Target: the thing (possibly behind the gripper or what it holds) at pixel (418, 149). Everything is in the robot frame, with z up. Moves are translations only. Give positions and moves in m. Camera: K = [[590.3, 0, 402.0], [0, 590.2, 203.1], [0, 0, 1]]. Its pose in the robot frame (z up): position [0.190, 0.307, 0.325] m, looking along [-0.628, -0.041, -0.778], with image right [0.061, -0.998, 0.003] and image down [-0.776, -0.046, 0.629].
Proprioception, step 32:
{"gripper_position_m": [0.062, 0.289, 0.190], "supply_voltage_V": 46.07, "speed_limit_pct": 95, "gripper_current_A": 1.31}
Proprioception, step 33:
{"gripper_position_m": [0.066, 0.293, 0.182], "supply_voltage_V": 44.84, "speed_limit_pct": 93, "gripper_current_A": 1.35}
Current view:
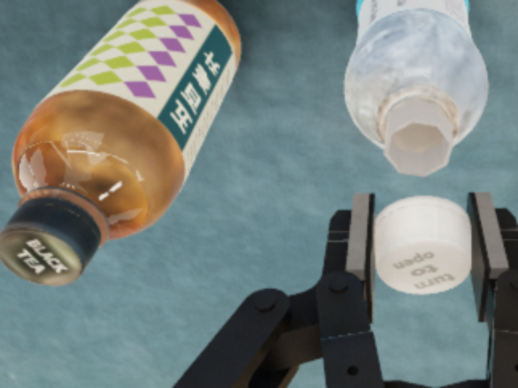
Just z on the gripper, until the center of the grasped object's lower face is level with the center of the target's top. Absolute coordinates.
[0.066, 0.293, 0.146]
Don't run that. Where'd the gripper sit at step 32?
[0.062, 0.289, 0.190]
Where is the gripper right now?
[0.066, 0.293, 0.182]
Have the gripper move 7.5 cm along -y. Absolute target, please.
[0.066, 0.218, 0.182]
